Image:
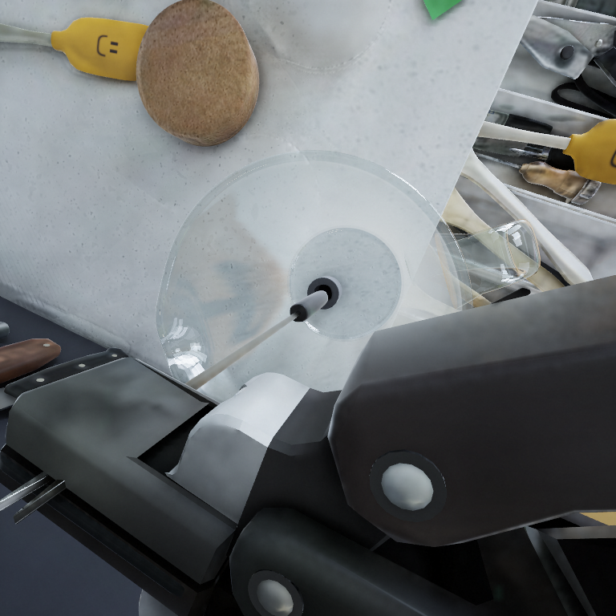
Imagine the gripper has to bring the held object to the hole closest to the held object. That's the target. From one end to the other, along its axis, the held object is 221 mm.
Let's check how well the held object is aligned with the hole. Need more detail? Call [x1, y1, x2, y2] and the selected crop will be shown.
[270, 250, 370, 350]
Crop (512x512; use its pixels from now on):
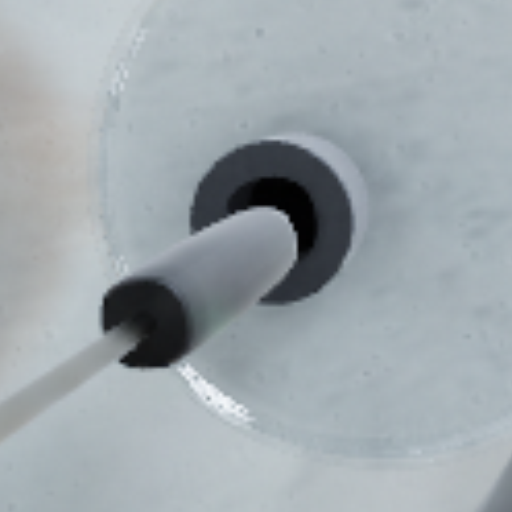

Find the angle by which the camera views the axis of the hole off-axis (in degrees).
10°

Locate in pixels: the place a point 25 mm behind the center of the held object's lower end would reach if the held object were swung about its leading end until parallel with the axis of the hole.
(235, 262)

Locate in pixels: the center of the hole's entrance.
(270, 223)

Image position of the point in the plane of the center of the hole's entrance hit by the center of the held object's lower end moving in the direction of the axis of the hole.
(286, 226)

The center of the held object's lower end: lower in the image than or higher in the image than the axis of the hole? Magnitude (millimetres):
Lower, 1 mm

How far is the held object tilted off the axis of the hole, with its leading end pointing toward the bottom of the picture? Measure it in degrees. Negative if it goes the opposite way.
-1

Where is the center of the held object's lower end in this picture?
(262, 243)

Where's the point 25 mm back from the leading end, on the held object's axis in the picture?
(232, 263)

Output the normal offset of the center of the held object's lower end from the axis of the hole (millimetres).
3 mm
